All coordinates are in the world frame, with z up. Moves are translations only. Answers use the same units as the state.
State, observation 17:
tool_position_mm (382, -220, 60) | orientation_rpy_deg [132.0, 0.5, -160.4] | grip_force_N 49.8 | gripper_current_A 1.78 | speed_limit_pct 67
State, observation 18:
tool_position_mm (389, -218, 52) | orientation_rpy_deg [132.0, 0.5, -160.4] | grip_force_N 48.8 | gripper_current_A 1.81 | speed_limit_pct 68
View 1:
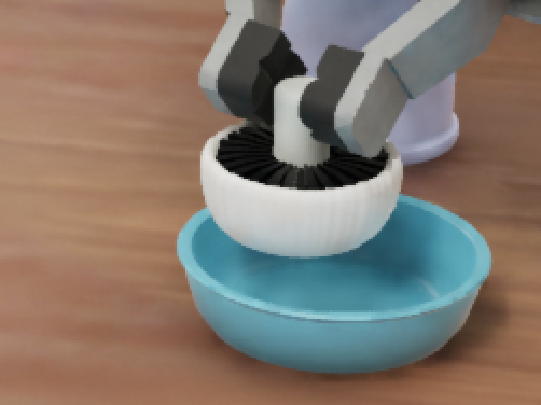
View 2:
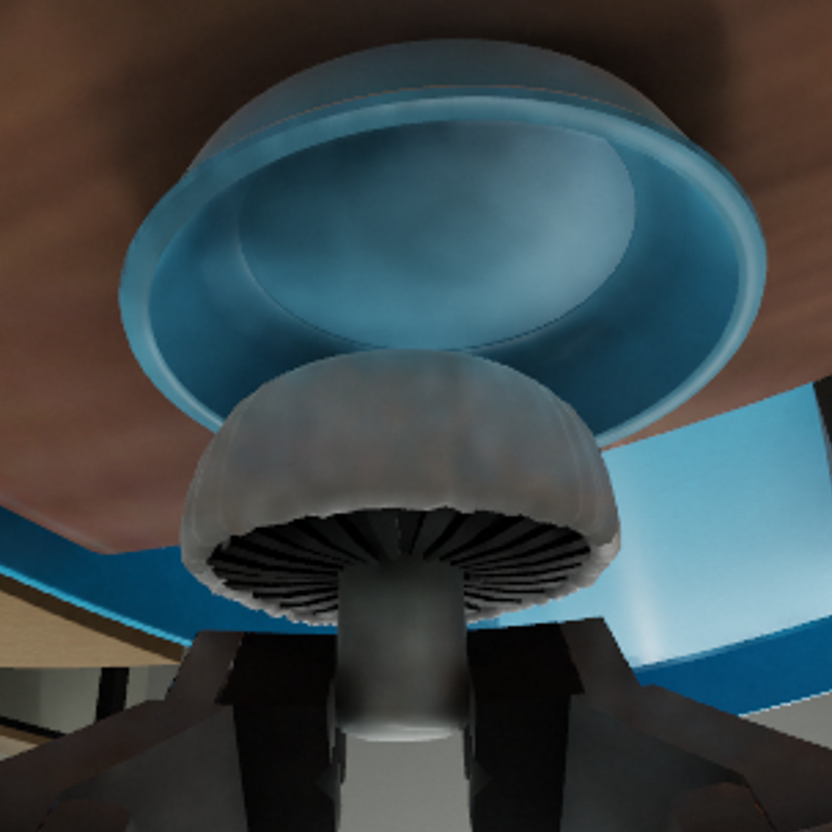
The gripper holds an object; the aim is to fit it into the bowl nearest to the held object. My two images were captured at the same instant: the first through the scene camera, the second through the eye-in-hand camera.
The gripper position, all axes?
(389, -218, 52)
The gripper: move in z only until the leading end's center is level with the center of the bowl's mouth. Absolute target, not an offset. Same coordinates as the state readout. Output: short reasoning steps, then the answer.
Now at (389, -218, 52)
Move by (0, 0, -5)
x: 389 + 0 = 389
y: -218 + 0 = -218
z: 52 - 5 = 47
Answer: (389, -218, 47)
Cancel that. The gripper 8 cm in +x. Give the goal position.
(469, -218, 52)
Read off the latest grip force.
48.8 N
